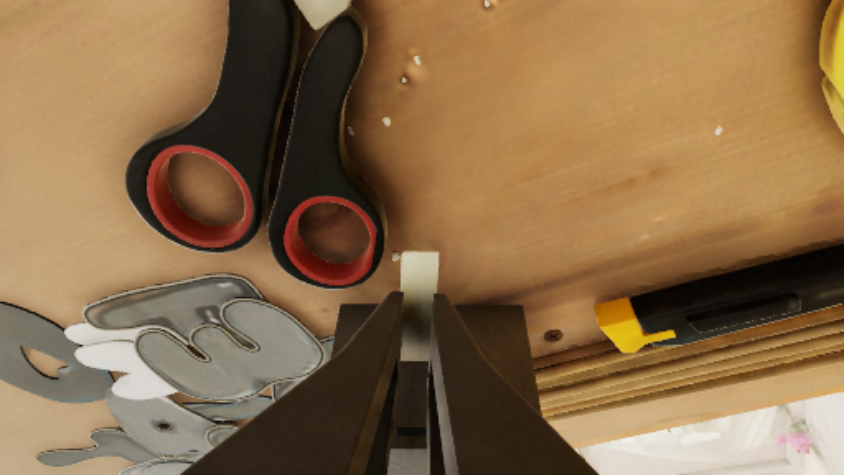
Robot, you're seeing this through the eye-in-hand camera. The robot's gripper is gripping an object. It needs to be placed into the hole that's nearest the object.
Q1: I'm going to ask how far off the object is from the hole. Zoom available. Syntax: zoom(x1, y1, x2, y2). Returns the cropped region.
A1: zoom(280, 215, 540, 475)
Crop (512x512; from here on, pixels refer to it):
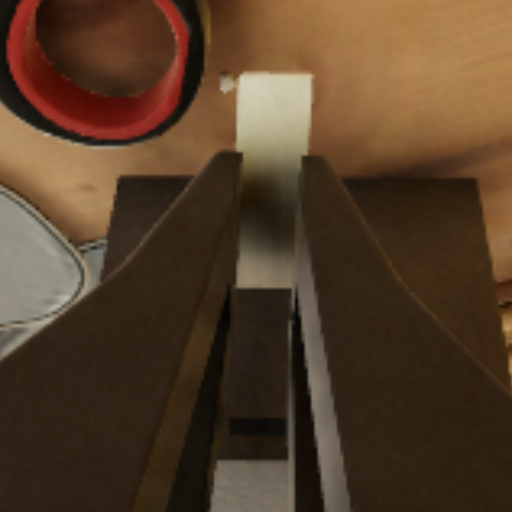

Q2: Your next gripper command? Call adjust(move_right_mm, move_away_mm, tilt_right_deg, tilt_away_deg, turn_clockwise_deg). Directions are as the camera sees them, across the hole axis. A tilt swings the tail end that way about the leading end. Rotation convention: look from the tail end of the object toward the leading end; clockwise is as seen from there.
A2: adjust(-1.2, -8.4, -5, -15, 1)

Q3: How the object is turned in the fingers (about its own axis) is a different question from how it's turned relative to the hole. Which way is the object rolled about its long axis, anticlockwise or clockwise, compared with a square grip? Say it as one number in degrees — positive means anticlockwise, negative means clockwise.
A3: 1

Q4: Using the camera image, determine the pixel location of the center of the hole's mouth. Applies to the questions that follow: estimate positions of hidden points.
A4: (262, 426)

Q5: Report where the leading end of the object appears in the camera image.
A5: (264, 285)

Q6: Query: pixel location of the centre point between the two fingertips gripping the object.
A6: (269, 193)

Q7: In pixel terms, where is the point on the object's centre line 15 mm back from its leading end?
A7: (269, 185)

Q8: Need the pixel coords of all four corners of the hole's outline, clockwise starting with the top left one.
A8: (228, 417), (298, 418), (298, 436), (226, 435)

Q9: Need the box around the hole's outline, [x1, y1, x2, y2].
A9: [226, 417, 298, 436]

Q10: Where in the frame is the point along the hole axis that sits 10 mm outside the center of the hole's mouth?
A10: (260, 387)

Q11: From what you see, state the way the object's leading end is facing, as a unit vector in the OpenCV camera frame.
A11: [-0.04, 0.90, 0.43]

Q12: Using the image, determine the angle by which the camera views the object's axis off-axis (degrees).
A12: 50

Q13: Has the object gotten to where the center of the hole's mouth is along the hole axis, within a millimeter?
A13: No

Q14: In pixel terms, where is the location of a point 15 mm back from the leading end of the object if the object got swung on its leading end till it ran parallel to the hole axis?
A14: (260, 208)

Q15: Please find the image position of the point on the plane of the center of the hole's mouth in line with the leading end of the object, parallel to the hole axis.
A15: (268, 368)
